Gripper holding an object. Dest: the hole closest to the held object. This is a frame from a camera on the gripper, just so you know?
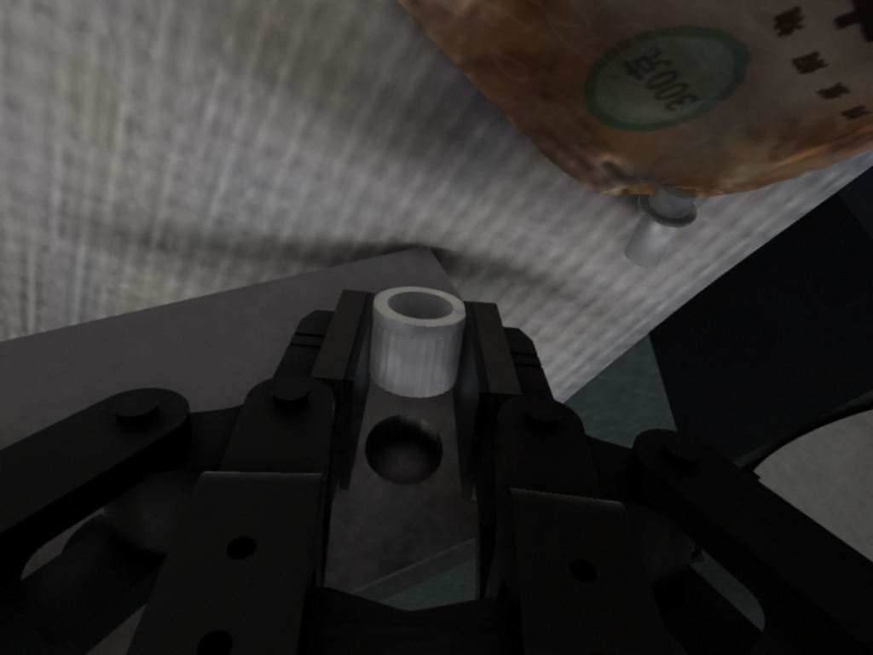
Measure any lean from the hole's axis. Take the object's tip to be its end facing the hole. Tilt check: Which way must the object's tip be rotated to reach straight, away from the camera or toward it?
The tip must be rotated 22° away from the camera.
